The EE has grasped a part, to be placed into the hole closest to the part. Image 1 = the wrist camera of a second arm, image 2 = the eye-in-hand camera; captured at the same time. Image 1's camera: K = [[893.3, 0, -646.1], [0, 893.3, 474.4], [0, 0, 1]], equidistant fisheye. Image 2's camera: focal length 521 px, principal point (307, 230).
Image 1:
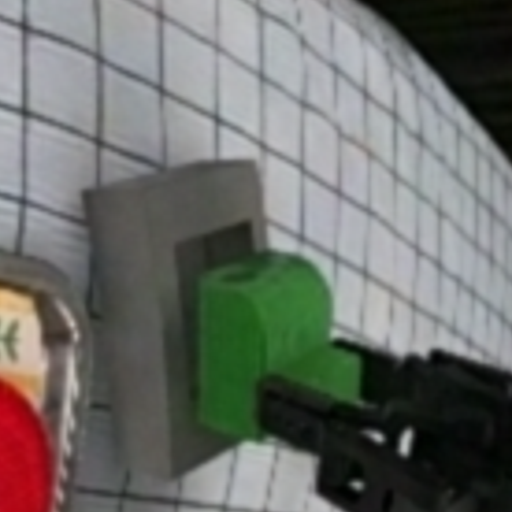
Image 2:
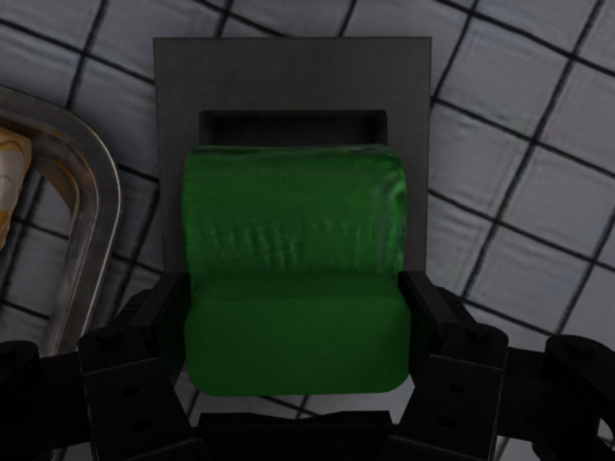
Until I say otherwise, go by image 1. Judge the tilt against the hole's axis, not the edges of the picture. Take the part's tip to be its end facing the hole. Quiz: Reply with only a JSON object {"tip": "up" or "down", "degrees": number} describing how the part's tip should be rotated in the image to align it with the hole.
{"tip": "down", "degrees": 7}

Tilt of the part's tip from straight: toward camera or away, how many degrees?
Toward, 3°

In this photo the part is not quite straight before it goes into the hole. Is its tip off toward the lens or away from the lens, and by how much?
Toward the lens, 3°

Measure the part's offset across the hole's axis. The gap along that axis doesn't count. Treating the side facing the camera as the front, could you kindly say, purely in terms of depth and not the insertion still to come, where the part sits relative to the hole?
Behind it

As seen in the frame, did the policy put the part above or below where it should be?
Below

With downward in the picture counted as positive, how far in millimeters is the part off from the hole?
+10.2 mm
